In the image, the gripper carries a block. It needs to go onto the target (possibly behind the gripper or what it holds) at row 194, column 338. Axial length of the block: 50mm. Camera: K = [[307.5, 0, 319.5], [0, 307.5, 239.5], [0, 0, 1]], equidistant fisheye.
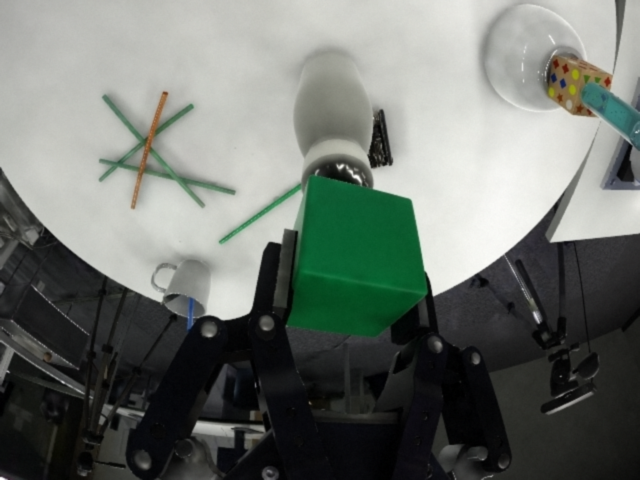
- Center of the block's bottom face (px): (346, 220)
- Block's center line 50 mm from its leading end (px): (345, 312)
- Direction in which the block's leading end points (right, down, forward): [0.05, -0.79, 0.61]
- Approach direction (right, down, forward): [0.01, -0.72, 0.70]
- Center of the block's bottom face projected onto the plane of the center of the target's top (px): (344, 190)
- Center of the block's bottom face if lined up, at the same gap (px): (340, 225)
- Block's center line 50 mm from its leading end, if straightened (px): (352, 306)
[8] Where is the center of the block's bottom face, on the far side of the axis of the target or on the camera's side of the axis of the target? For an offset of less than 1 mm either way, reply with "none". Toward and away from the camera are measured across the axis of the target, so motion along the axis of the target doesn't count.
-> Camera's side
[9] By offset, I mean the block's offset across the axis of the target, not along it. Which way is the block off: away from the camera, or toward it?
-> toward
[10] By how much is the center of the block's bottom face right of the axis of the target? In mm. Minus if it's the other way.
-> +3.4
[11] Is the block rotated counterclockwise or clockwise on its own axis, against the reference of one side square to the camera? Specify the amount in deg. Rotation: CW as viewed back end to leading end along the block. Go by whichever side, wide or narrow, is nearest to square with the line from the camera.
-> Clockwise, 18.1°
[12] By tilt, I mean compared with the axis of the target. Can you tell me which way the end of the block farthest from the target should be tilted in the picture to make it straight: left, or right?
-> Right
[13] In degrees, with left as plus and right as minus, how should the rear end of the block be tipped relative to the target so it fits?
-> -3.3°
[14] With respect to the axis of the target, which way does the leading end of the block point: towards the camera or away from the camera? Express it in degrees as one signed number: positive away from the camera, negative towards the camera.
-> -6.1
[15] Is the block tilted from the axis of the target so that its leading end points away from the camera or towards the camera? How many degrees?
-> Towards, 6.1°
